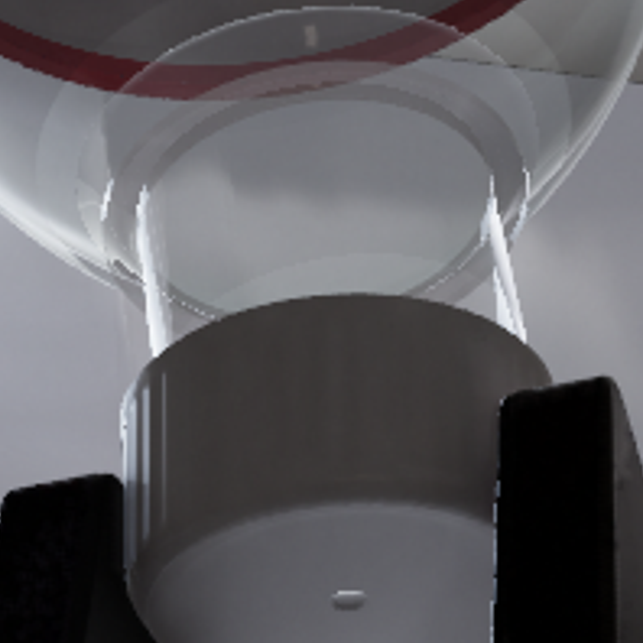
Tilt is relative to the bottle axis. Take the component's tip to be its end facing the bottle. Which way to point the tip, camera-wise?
Away from the camera.

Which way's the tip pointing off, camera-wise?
Toward the camera.

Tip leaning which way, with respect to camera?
Toward the camera.

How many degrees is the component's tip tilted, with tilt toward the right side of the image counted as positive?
5°

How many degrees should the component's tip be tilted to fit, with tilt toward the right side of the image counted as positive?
-5°

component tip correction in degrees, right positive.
-5

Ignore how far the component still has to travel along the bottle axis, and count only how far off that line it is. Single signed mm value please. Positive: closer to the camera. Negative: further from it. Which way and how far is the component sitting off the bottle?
-0.6

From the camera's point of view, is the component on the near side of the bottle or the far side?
The far side.

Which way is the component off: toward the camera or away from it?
Away from the camera, 0.6 mm.
